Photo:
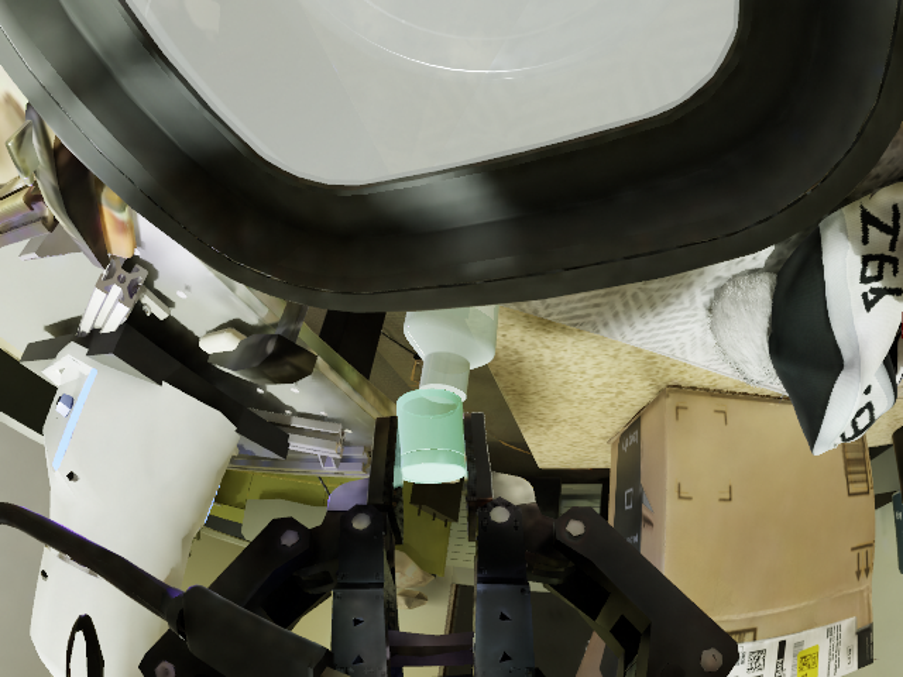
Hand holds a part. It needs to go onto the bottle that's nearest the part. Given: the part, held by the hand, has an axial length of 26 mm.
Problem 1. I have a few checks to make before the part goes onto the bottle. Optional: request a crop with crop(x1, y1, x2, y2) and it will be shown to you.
crop(340, 350, 500, 510)
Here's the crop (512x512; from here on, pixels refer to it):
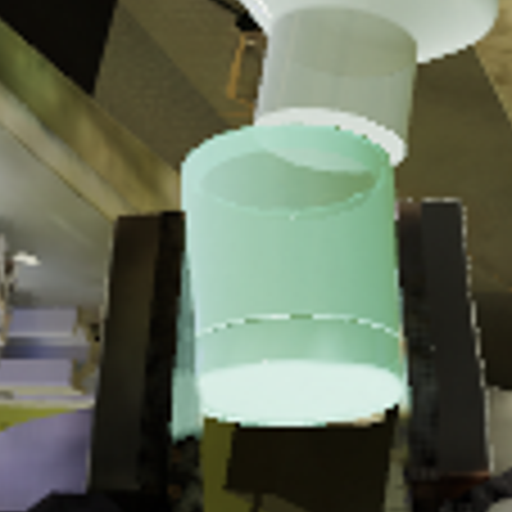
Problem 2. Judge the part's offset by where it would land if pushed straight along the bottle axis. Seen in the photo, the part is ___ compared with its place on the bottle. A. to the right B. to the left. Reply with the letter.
B
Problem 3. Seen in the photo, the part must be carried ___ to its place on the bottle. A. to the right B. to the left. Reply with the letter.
A
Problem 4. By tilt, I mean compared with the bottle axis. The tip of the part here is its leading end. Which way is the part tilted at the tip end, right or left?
Left
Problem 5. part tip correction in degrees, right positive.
10
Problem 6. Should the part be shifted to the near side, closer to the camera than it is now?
No
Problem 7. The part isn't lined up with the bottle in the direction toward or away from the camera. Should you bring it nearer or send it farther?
Farther
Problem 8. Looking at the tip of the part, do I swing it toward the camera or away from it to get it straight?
Toward
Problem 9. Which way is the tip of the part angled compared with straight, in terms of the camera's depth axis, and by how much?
Away from the camera, 4°
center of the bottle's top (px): (328, 142)
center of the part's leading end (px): (287, 169)
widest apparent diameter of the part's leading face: 211 px
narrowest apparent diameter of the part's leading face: 90 px
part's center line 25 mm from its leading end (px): (294, 392)
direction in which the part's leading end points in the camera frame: [-0.05, -0.83, 0.55]
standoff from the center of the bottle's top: 7.5 mm
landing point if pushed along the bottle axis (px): (297, 107)
